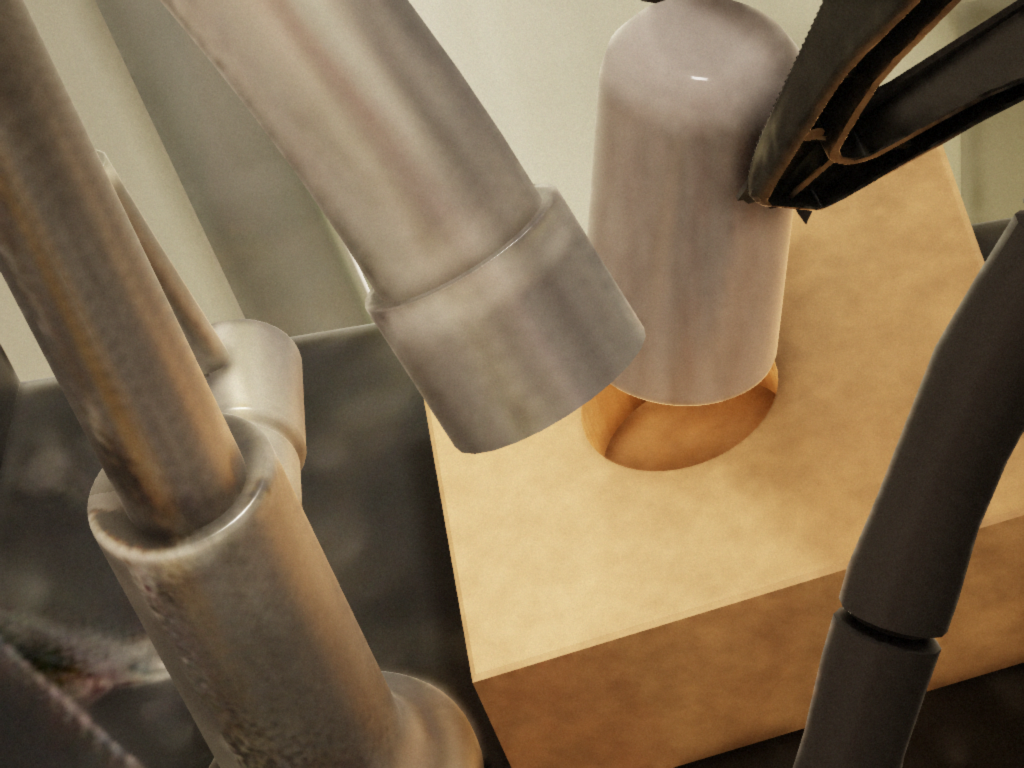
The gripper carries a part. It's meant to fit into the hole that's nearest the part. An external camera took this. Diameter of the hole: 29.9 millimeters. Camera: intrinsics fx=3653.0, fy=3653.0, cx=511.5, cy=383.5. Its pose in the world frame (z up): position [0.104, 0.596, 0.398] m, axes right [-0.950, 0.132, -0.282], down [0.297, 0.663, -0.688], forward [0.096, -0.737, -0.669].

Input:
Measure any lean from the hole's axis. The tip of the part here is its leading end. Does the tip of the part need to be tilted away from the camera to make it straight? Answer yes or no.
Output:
yes

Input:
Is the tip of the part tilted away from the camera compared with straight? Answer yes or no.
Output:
no

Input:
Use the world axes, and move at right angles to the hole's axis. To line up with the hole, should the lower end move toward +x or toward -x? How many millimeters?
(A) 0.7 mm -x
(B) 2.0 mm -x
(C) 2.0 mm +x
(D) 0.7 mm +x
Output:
C

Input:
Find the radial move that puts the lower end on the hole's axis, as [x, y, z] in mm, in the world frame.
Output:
[2.0, 0.5, 0.0]

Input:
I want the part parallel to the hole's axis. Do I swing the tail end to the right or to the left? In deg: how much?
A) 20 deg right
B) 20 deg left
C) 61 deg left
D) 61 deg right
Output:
B

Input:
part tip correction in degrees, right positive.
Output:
20

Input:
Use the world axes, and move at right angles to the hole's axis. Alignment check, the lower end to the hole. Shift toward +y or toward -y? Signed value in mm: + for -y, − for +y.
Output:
-0.5

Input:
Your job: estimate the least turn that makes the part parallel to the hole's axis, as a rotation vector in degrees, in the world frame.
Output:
[-4, 20, 0]

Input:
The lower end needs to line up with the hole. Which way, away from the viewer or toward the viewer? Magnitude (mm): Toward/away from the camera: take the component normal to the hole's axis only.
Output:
toward, 0.3 mm
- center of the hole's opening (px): (678,395)
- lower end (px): (677,350)
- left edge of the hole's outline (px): (583,430)
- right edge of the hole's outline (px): (774,360)
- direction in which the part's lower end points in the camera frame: [-0.05, 0.79, 0.62]
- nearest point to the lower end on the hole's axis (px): (664,356)
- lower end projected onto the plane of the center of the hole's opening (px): (691,389)
